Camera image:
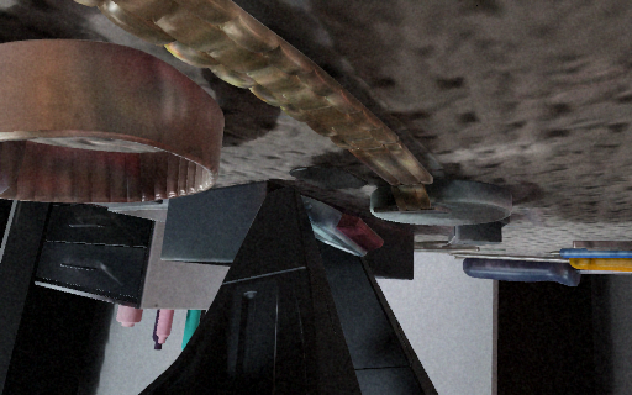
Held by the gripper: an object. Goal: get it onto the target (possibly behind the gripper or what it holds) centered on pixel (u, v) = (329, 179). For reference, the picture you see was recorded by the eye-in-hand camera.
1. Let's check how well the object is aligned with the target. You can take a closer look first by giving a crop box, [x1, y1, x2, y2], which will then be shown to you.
[240, 100, 410, 270]
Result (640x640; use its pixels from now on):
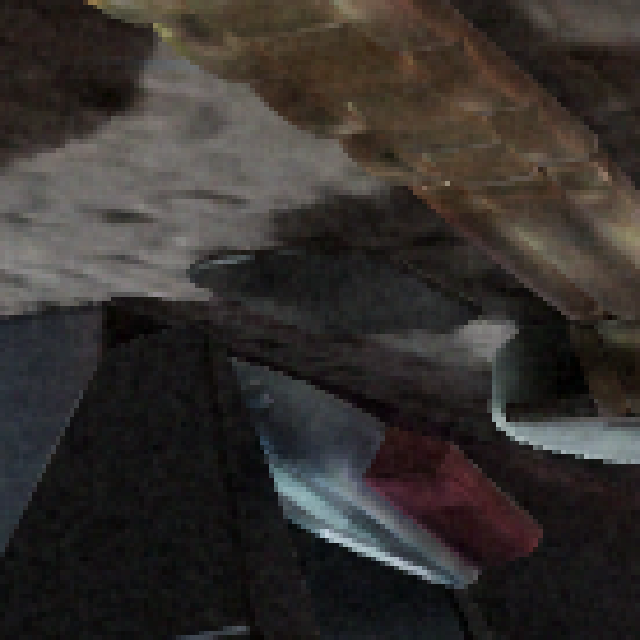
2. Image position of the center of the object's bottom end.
(335, 430)
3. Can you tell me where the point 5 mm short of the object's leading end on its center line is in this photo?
(311, 477)
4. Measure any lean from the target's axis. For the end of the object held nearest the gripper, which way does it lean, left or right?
left
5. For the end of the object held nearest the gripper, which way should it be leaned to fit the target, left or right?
right
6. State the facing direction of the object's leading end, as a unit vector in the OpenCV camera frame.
[0.45, -0.87, 0.20]
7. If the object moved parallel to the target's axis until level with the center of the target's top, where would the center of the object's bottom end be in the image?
(344, 279)
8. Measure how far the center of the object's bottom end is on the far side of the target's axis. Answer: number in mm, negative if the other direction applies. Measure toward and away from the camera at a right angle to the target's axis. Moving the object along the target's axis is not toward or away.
-7.6
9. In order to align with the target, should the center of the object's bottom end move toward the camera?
No
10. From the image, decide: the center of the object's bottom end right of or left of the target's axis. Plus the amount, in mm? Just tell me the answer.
Right, 0.5 mm
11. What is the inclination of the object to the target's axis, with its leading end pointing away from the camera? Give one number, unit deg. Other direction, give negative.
1
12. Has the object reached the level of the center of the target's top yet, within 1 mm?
No
